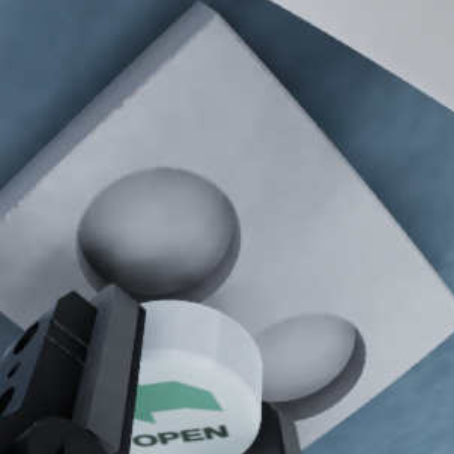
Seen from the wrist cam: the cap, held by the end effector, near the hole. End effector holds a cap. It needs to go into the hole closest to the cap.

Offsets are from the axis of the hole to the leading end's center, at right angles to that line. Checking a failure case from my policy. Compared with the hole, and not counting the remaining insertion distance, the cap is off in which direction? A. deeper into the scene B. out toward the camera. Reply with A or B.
A
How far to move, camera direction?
12 mm toward the camera.
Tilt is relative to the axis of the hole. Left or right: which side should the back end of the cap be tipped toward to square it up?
Right
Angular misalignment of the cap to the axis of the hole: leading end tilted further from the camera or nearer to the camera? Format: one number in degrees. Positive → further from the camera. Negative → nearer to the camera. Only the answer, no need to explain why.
-2
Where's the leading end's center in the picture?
(175, 367)
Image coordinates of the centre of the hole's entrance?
(159, 245)
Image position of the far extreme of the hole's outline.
(172, 312)
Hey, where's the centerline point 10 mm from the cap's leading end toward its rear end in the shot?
(169, 406)
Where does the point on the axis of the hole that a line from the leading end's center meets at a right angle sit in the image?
(173, 314)
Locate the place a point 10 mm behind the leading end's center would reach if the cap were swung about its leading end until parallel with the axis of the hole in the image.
(181, 403)
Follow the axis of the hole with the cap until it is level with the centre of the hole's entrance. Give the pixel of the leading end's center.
(161, 293)
